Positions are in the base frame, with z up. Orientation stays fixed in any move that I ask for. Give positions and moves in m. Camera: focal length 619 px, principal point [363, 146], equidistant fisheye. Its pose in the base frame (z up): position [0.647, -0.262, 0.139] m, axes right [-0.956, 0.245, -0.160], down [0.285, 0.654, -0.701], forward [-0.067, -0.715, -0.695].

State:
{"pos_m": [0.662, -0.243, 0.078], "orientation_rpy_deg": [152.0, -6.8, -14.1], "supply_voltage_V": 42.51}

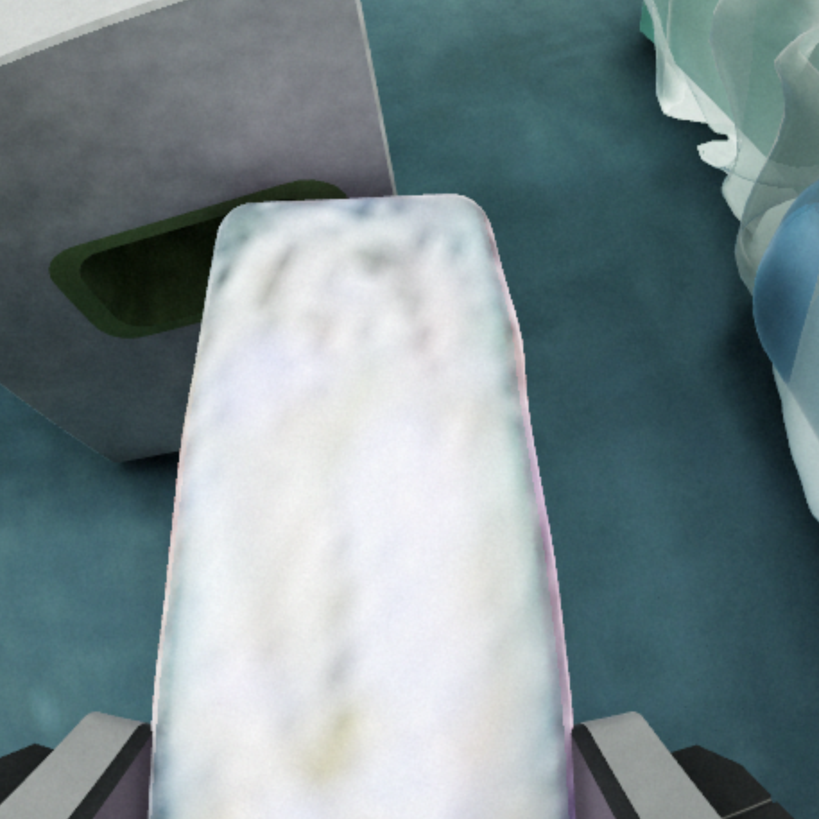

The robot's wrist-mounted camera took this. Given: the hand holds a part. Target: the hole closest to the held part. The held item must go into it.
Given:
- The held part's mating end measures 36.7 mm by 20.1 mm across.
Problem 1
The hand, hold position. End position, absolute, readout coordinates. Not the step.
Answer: [0.662, -0.243, 0.078]
